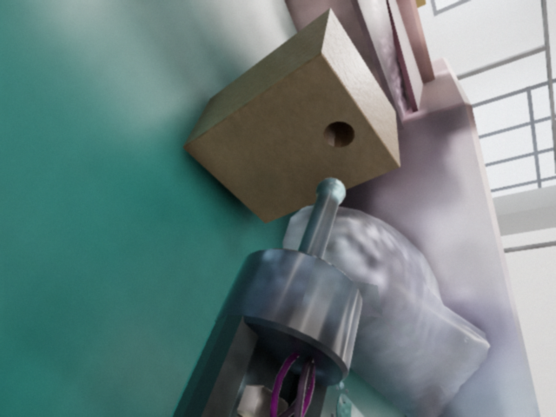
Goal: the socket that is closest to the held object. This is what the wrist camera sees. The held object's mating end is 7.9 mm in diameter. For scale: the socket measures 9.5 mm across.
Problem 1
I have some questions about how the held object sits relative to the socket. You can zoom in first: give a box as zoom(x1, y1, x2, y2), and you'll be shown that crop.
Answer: zoom(220, 90, 420, 290)
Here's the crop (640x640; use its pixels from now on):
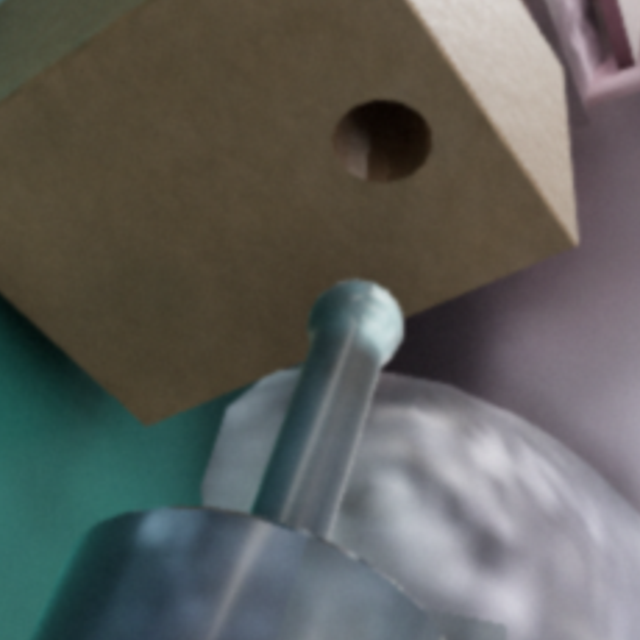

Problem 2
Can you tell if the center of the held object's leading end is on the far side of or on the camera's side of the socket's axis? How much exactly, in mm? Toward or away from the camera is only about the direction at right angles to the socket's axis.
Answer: 1 mm to the far side

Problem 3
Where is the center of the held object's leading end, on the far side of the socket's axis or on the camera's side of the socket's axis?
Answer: far side

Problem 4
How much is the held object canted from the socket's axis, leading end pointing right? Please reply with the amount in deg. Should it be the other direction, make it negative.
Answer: 9

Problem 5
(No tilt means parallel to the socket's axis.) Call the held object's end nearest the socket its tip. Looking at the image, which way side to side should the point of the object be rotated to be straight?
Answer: Left

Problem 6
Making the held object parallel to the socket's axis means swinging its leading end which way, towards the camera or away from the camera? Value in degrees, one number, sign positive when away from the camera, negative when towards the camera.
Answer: 2

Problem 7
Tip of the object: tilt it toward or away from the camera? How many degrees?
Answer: Away, 2°
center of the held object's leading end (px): [365, 295]
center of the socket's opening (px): [382, 142]
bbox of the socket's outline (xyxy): [333, 99, 431, 182]
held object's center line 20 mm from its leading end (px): [304, 479]
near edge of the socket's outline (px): [386, 99]
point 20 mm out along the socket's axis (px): [368, 281]
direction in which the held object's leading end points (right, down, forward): [0.32, -0.72, 0.62]
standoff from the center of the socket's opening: 21 mm
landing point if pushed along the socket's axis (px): [379, 150]
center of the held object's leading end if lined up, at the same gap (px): [368, 288]
